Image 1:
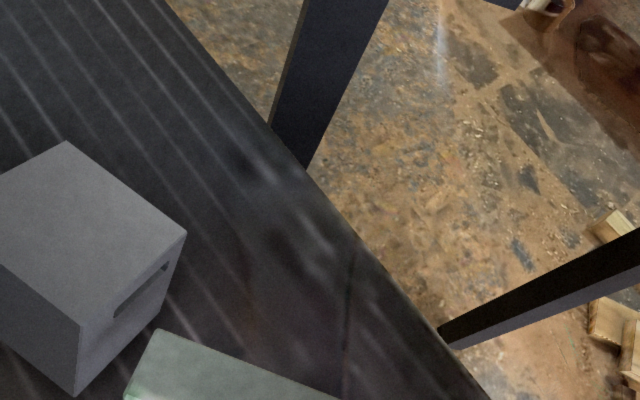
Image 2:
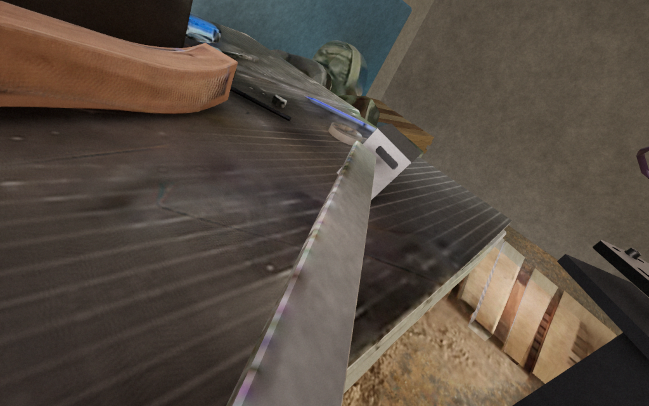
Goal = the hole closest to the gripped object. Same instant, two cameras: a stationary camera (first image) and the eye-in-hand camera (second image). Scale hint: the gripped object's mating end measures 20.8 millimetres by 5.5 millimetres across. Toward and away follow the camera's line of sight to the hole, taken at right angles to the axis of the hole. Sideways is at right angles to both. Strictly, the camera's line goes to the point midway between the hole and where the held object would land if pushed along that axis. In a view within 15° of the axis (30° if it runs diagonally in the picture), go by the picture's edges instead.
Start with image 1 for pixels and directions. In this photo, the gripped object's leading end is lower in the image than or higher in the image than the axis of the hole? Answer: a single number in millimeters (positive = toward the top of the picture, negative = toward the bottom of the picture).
-15.4

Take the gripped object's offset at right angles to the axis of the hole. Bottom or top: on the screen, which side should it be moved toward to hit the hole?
top

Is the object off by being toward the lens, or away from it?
Toward the lens, 1.7 mm.

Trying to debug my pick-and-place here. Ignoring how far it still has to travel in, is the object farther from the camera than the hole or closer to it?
Closer

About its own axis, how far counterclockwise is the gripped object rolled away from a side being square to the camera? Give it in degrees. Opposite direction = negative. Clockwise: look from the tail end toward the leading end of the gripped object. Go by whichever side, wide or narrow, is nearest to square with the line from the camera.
-22

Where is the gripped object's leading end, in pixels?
[137, 361]

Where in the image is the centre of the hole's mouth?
[142, 288]

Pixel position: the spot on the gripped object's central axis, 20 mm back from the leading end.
[208, 388]

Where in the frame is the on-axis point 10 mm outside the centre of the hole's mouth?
[170, 309]

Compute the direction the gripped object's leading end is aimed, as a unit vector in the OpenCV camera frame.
[-0.93, -0.38, -0.04]

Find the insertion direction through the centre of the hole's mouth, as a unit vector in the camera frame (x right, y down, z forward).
[-0.81, -0.59, 0.06]

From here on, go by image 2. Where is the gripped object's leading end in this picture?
[365, 150]

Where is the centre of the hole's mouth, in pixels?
[386, 157]

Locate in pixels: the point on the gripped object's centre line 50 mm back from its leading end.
[359, 169]

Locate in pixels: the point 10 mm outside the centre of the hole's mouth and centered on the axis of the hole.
[383, 160]

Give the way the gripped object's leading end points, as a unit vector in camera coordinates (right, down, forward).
[0.18, -0.39, 0.90]

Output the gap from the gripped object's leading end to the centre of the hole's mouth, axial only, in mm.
12.6 mm

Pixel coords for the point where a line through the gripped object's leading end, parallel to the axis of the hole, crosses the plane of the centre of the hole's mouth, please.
[370, 148]

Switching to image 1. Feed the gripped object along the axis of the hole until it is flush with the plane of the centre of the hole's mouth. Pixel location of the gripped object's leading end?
[101, 332]
